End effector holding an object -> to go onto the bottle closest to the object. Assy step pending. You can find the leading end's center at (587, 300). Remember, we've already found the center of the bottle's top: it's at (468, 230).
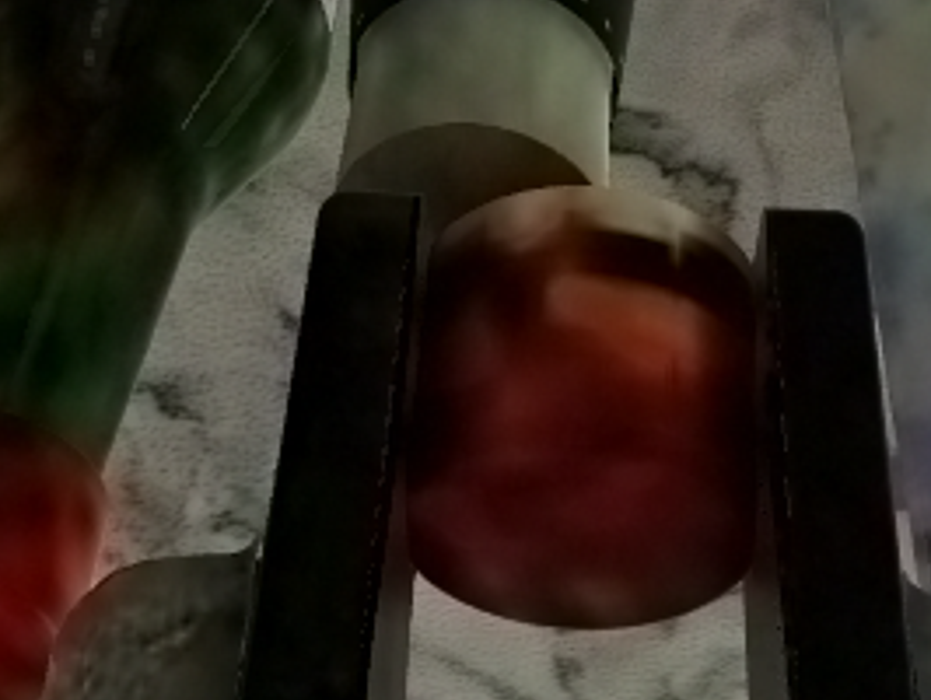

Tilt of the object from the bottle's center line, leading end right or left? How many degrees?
0°
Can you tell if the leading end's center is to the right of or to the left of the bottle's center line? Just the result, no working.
right
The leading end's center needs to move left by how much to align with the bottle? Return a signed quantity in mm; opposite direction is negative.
9.2
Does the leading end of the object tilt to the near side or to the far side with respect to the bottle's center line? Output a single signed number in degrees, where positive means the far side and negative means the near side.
-6
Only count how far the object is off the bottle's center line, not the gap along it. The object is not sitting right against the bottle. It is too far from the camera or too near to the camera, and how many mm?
Too near to the camera, by 1.3 mm.
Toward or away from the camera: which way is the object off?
Toward the camera
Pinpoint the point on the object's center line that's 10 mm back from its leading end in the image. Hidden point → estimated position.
(582, 414)
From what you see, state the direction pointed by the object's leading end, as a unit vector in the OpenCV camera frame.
[0.08, -0.70, 0.71]
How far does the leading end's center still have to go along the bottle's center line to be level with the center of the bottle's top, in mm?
7.9 mm
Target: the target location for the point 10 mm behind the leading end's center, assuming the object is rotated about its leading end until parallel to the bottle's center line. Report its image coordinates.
(584, 404)
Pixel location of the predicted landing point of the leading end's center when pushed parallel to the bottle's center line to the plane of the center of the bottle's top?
(589, 226)
